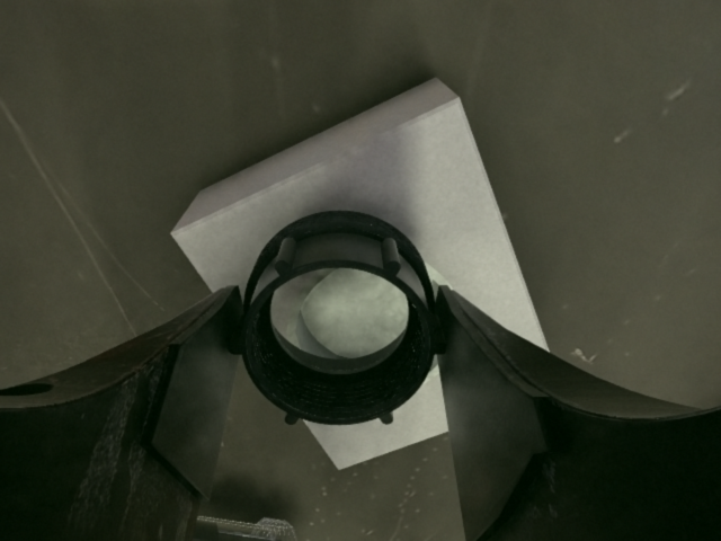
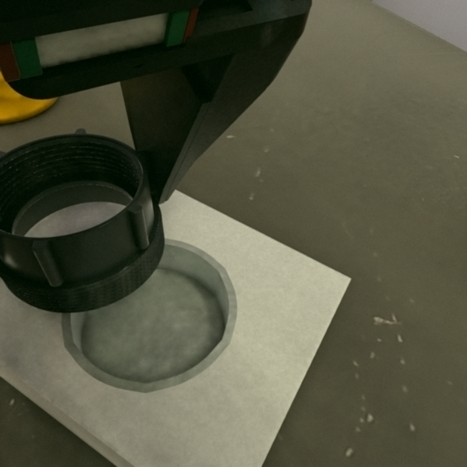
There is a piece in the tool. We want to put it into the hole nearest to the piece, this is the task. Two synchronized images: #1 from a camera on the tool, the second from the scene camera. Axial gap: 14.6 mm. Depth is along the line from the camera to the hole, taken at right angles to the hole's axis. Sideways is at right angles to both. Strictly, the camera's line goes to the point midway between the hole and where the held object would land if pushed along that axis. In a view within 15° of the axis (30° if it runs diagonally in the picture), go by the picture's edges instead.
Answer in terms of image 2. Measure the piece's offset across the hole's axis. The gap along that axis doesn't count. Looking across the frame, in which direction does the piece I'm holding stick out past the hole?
To the left.
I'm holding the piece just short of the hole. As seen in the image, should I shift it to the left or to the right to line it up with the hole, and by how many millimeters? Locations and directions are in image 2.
To the right, 18.1 mm
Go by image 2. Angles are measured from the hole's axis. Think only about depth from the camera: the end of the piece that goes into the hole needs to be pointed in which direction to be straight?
Away from the camera
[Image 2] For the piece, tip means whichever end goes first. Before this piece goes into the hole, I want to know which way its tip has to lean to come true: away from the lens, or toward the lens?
Away from the lens
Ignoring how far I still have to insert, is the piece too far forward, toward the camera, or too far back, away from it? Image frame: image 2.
It's too far back.
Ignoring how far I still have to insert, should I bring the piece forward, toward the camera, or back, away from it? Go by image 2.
I should bring it forward.
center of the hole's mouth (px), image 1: (376, 331)
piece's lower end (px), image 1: (341, 294)
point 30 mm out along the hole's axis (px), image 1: (382, 385)
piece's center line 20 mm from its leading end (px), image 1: (340, 326)
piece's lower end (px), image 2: (88, 248)
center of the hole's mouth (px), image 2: (152, 304)
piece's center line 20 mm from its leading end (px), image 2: (74, 208)
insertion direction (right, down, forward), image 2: [-0.10, 0.65, 0.76]
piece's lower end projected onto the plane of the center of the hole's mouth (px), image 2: (94, 270)
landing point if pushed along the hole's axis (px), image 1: (341, 272)
